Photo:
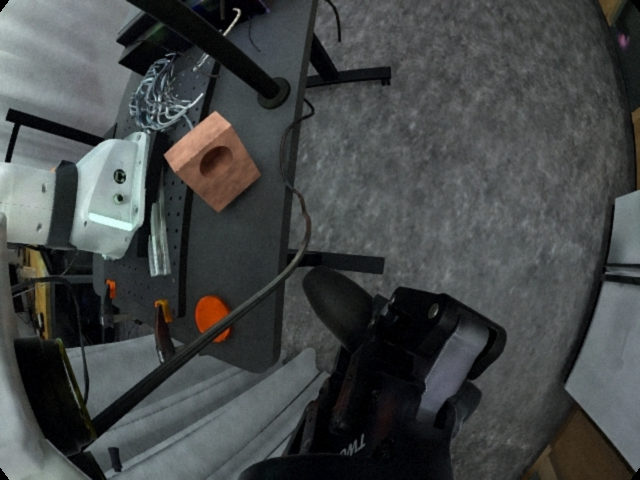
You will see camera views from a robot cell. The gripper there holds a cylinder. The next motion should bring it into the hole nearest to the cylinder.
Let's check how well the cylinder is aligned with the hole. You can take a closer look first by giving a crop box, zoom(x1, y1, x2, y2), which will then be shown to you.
zoom(130, 70, 420, 360)
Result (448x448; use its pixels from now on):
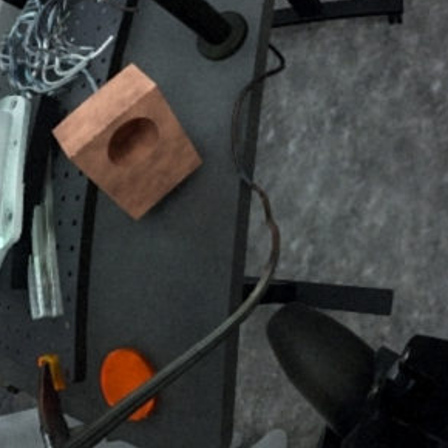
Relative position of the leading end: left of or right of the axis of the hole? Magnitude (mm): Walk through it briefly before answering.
Leading end at [284, 320], hole at [133, 143]
Gap along the axis ≈ 163.3 mm
Pushed straight in, it lands at [130, 146]
Its miss has a component of 4.5 px left
Scale that way ≈ 1.44 px/mm
Offset = 4.5 / 1.44 = 3.1 mm
Answer: 3.1 mm left
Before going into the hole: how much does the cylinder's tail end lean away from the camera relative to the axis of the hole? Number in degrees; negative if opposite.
-18
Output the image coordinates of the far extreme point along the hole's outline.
[146, 158]
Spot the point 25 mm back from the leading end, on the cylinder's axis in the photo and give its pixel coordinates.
[314, 351]
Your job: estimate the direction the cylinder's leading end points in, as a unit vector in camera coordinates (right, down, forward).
[-0.60, -0.53, 0.60]
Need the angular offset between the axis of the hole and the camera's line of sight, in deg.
44
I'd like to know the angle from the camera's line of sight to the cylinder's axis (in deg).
57
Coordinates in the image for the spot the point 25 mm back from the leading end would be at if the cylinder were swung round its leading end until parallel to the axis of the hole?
[317, 355]
